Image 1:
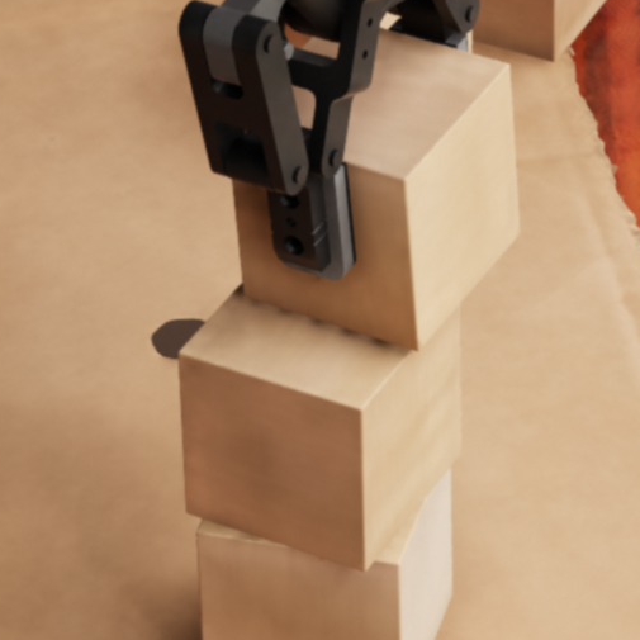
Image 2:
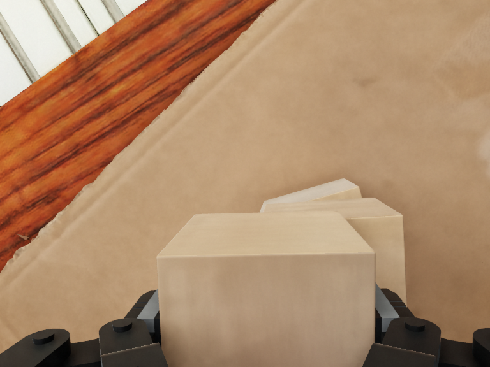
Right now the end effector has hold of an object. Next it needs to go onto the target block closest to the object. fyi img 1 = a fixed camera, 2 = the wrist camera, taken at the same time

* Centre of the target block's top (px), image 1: [319, 322]
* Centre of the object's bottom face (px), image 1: [382, 265]
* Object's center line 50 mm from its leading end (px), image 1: [370, 125]
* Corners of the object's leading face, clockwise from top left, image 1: [348, 182], [521, 234], [418, 352], [242, 297]
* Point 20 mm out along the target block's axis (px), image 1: [318, 265]
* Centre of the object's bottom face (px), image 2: [267, 279]
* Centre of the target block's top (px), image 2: [333, 287]
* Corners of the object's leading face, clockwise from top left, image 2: [194, 213], [337, 210], [339, 343], [200, 344]
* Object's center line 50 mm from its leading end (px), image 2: [267, 336]
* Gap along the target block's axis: 3.8 mm
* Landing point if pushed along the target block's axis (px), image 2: [267, 276]
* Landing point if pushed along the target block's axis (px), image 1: [382, 276]
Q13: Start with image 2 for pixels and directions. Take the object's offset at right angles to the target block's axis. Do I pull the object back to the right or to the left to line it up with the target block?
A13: right
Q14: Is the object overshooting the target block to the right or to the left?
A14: left
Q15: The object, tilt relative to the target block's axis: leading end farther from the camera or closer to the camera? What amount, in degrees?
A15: Closer, 2°
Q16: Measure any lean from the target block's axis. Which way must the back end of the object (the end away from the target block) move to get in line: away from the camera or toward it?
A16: Toward it
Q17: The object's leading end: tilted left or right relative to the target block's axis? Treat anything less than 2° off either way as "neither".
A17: Left
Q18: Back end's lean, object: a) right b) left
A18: a
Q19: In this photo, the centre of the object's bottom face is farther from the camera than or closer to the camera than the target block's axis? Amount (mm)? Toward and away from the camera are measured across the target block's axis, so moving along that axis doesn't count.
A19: Closer, 5.9 mm
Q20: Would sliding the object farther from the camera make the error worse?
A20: No
